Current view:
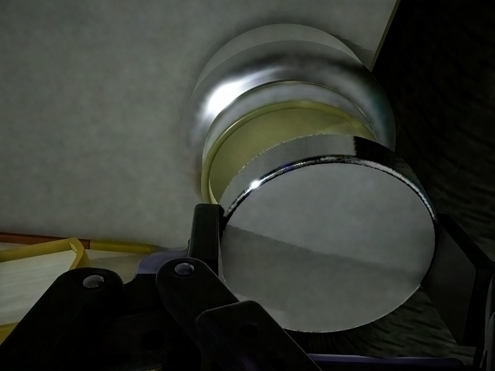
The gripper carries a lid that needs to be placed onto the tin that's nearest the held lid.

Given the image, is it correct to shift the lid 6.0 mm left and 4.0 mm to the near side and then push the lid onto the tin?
Yes. It's already straight, so go ahead.
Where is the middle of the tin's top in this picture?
(293, 187)
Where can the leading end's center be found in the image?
(320, 226)
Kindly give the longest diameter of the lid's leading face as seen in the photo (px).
213
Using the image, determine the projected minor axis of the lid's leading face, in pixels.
169
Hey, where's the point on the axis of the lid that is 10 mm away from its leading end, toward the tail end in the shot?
(325, 247)
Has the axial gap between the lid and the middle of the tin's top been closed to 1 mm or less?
No
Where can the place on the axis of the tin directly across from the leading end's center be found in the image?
(298, 219)
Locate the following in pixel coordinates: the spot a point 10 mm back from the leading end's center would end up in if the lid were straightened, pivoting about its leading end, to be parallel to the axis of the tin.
(324, 247)
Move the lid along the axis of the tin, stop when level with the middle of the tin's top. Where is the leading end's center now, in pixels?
(313, 194)
